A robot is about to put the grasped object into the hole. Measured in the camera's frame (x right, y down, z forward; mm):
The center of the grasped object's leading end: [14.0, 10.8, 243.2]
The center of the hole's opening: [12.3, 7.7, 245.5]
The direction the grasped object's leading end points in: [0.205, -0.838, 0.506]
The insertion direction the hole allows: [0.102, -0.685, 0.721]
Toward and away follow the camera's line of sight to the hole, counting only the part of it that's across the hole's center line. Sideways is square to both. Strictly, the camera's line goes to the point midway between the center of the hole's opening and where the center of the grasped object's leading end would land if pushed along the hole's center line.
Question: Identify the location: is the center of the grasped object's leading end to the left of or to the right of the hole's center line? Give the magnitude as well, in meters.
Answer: 0.0021 m right

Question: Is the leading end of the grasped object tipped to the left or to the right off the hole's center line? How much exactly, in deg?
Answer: 5.8° right

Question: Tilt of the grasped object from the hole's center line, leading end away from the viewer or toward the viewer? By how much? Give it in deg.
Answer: 15.3° toward
